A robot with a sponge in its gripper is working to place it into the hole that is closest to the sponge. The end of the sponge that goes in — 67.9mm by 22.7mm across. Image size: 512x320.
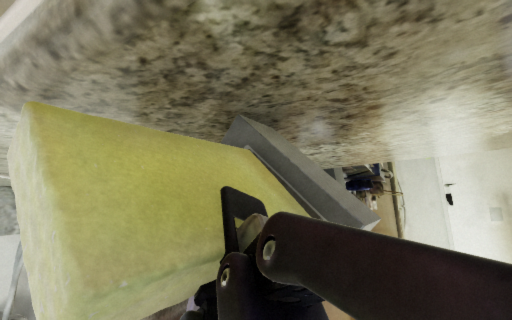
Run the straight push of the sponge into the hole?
Not yet. Roll the sponge 4 degrees counterclockwise, as seen from its rear end. Then push it straight in.
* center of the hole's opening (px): (271, 195)
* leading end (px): (270, 195)
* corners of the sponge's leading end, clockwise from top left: (250, 149), (319, 224), (294, 250), (232, 173)
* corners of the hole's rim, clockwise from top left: (248, 147), (326, 221), (298, 254), (229, 176)
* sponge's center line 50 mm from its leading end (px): (215, 197)
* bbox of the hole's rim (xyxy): [229, 147, 326, 254]
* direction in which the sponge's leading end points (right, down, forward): [0.56, 0.10, 0.82]
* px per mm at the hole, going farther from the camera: 1.3
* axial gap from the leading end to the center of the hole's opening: 1.2 mm
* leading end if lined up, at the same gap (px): (270, 195)
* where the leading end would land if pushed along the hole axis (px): (271, 195)
